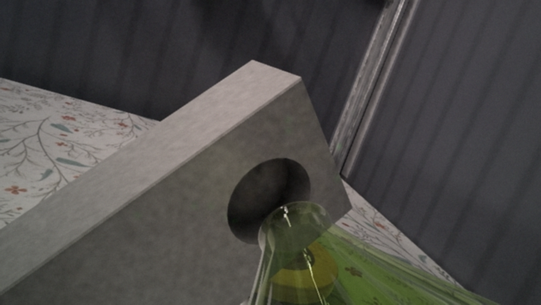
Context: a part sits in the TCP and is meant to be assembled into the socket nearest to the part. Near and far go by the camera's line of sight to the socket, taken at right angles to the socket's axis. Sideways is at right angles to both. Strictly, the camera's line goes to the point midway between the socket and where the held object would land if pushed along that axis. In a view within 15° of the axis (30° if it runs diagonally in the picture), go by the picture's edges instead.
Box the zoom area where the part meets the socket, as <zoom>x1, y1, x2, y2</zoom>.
<zoom>220, 85, 440, 305</zoom>
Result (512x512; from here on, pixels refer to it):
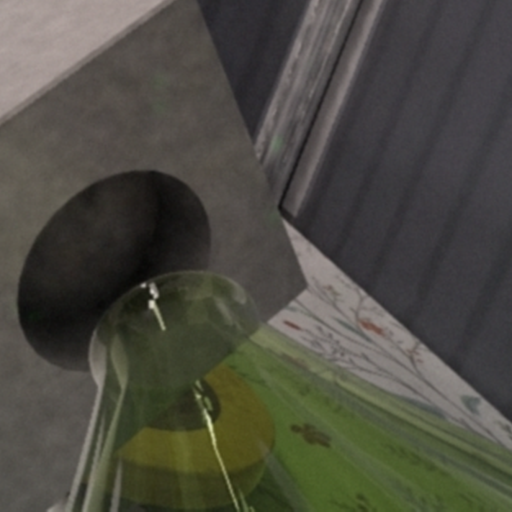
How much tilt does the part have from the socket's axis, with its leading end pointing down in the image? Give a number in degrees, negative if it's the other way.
-17
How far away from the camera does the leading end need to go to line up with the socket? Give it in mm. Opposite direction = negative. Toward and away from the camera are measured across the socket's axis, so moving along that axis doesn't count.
-7
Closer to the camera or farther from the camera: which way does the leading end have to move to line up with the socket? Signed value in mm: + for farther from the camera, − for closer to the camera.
-7
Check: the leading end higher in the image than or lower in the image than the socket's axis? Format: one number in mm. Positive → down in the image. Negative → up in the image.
2
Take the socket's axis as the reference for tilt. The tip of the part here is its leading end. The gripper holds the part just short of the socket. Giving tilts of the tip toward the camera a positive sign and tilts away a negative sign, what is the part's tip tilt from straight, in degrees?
-6°
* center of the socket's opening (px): x=119, y=274
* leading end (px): x=173, y=336
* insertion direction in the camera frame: [-0.50, -0.36, 0.79]
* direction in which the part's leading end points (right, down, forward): [-0.23, -0.50, 0.83]
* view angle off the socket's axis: 43 deg
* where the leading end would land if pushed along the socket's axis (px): x=132, y=299
